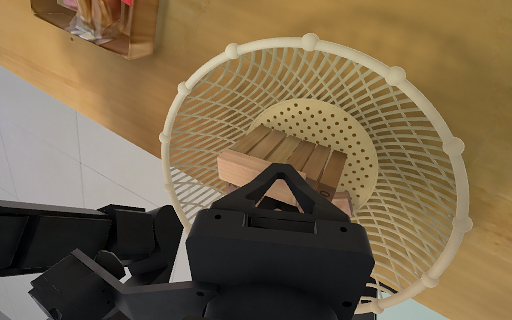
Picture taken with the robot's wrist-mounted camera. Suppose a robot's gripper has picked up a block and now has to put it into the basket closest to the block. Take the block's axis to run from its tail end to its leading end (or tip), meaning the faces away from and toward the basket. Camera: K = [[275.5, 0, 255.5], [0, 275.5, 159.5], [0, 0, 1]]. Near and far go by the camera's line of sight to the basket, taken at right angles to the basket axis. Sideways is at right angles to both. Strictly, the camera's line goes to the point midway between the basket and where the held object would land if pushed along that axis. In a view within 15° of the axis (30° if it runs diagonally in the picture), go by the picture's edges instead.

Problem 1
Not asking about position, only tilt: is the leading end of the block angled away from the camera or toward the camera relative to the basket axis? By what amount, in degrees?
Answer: toward, 10°
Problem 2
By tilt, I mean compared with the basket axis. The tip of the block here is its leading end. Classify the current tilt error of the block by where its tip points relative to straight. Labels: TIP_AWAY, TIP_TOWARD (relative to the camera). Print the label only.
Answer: TIP_TOWARD
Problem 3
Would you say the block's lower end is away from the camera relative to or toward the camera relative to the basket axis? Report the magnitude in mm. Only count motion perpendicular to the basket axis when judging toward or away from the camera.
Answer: toward, 19 mm
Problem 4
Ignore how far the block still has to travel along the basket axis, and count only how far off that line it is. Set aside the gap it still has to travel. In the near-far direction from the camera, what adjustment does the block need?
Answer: Move it farther from the camera.
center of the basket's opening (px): [282, 202]
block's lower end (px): [263, 171]
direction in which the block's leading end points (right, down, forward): [0.47, -0.52, 0.71]
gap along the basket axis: 6 mm
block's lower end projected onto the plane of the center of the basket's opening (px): [266, 167]
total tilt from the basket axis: 10°
